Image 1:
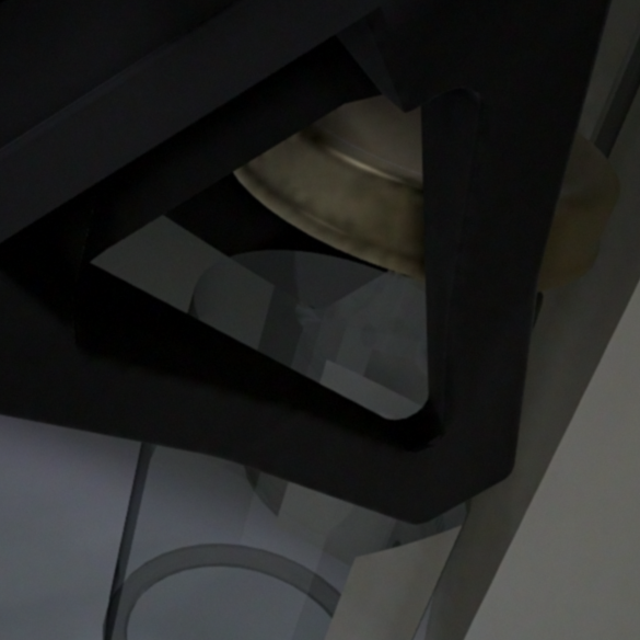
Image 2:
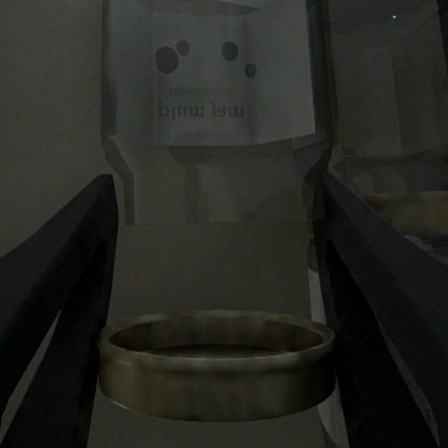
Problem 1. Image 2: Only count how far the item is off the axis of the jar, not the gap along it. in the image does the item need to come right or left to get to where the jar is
right
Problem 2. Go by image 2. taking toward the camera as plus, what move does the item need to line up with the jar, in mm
+2 mm
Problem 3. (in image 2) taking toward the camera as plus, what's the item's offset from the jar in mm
-2 mm
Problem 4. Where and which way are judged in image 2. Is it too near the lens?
No
